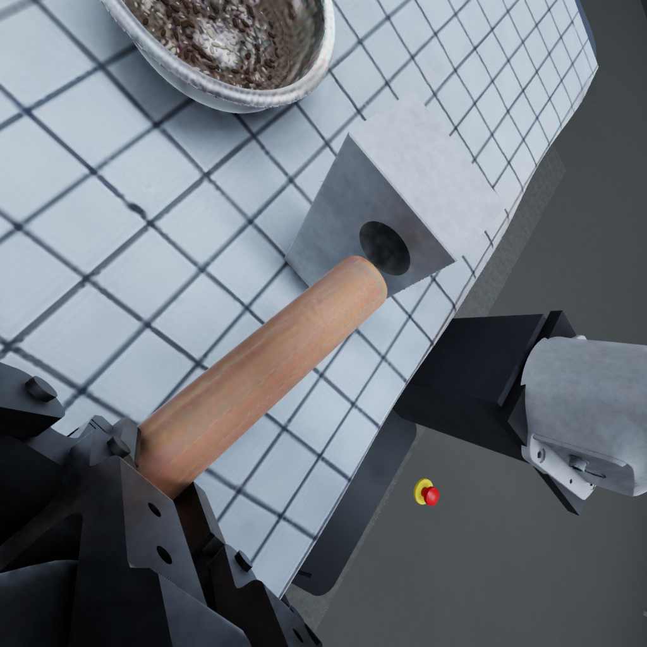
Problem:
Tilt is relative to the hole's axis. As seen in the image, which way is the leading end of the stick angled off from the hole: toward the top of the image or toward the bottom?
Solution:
bottom

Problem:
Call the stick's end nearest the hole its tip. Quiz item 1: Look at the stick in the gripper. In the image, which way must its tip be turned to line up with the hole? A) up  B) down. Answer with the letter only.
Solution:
A

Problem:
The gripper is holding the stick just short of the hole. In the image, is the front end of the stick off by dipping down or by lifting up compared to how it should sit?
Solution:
down

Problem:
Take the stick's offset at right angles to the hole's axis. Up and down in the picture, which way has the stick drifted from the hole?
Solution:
Down

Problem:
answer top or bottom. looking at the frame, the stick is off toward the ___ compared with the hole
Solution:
bottom

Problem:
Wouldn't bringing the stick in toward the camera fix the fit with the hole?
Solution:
Yes

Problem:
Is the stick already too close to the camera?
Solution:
No

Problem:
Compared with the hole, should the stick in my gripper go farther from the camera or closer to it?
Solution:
It should go closer to the camera.

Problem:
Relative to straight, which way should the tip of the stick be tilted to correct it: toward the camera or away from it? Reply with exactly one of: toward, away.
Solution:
away

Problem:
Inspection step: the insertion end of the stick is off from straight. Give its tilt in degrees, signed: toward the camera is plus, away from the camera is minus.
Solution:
2°
